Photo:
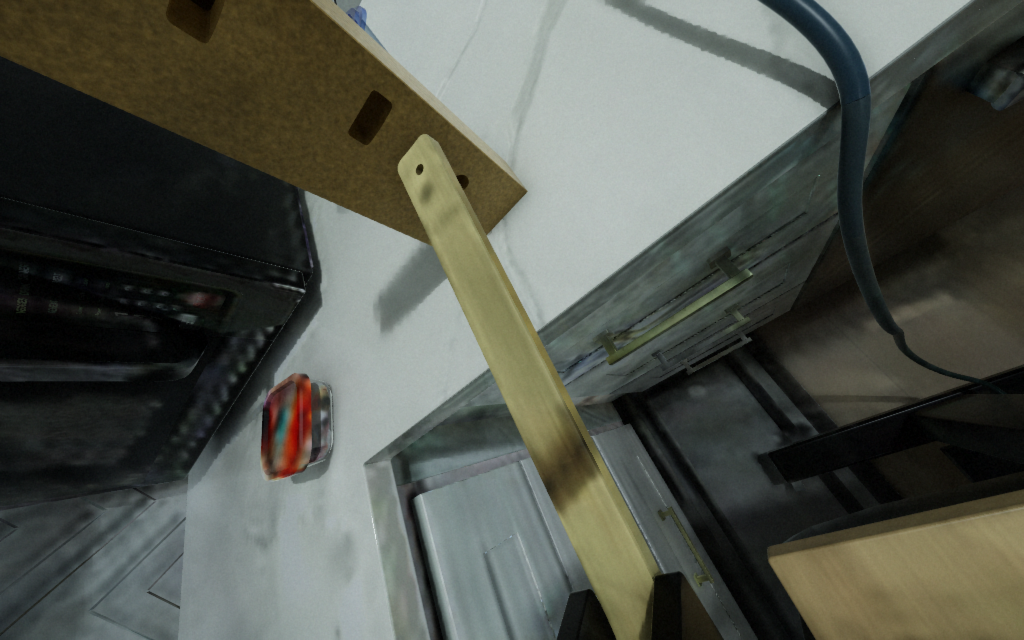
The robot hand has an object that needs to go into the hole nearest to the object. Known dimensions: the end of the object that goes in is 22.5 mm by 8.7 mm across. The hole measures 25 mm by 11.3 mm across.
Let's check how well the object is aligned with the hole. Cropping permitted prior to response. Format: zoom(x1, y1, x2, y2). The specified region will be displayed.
zoom(240, 50, 550, 360)
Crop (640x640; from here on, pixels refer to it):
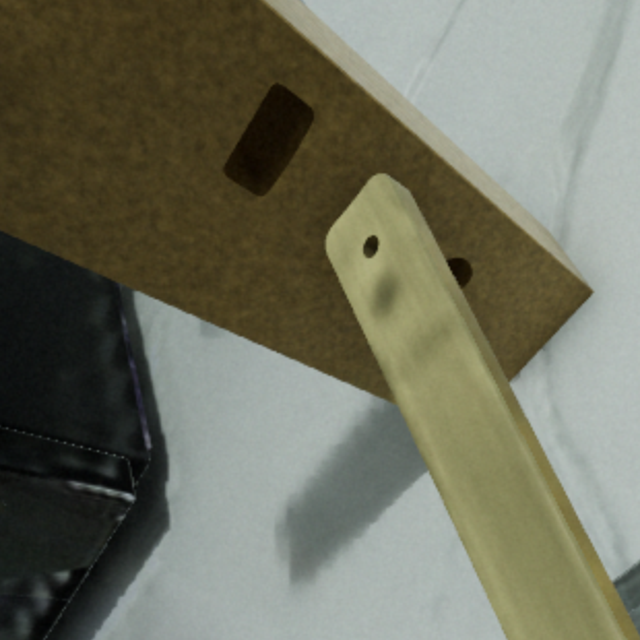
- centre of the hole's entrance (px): [269, 143]
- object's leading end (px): [362, 210]
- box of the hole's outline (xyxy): [223, 83, 314, 196]
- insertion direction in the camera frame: [-0.42, -0.78, 0.47]
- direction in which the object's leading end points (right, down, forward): [-0.43, -0.85, 0.30]

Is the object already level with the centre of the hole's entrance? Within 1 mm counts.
no
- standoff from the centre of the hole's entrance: 29.8 mm
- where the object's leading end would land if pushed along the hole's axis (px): [329, 145]

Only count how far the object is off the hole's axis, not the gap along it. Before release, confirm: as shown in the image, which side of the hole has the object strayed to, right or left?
Right

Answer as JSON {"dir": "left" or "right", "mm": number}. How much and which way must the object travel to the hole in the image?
{"dir": "left", "mm": 12.6}

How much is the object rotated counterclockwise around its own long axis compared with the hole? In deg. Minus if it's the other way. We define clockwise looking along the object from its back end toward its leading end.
0

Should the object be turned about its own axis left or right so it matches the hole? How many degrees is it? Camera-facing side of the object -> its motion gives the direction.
0°

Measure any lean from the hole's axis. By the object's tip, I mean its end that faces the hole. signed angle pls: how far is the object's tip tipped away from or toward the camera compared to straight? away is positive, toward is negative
-11°

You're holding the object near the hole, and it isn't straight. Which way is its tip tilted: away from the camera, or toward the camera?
toward

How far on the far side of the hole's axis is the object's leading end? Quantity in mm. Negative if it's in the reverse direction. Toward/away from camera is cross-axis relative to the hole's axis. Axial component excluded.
5.0
